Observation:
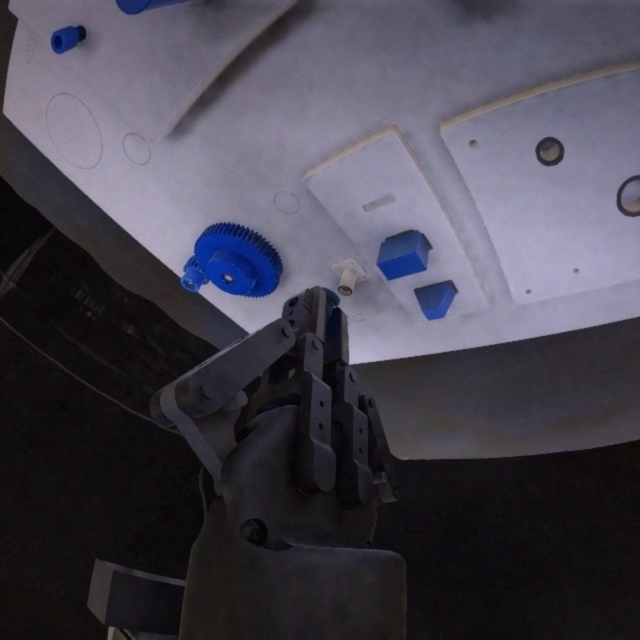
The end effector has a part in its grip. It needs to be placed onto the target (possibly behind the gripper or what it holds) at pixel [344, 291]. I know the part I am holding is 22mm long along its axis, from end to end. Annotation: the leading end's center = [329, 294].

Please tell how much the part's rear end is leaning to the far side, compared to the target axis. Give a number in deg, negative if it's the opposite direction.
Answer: 16.1
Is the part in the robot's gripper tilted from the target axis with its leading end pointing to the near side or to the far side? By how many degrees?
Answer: Near side, 16.1°
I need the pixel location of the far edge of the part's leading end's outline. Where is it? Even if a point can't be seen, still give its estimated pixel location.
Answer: [329, 299]
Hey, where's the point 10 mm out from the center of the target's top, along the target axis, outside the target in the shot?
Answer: [340, 304]
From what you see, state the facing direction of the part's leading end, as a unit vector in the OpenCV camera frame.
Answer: [0.52, -0.81, 0.27]
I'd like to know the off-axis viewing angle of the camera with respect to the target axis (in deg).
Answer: 51.3°
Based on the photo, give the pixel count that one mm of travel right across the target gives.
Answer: 1.7
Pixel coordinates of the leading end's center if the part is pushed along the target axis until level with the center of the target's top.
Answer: [332, 287]
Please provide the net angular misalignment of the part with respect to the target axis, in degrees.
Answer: 21.1°
